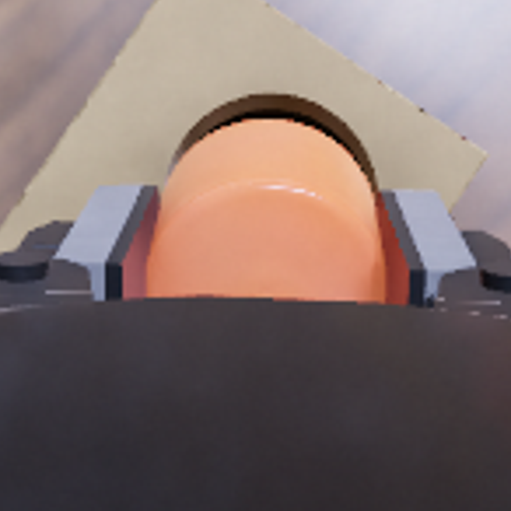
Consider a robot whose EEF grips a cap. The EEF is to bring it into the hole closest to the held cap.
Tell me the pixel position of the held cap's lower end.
[267, 225]

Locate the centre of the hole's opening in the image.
[271, 200]

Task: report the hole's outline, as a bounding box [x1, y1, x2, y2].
[163, 92, 378, 308]

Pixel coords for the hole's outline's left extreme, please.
[163, 200]

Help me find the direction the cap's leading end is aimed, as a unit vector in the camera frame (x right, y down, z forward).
[0.00, -0.39, 0.92]

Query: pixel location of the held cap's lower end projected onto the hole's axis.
[270, 194]

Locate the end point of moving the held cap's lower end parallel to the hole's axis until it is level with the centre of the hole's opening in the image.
[267, 229]

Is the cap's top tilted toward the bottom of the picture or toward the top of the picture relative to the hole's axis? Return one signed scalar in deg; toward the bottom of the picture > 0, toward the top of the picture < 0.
22.2

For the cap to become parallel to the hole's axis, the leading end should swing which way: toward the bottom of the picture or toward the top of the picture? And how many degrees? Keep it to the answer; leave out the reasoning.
down, 22.2°

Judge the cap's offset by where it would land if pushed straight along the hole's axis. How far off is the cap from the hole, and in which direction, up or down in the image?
3.8 mm down

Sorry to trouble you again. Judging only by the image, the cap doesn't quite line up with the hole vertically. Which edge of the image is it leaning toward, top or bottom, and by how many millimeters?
Bottom, 3.8 mm
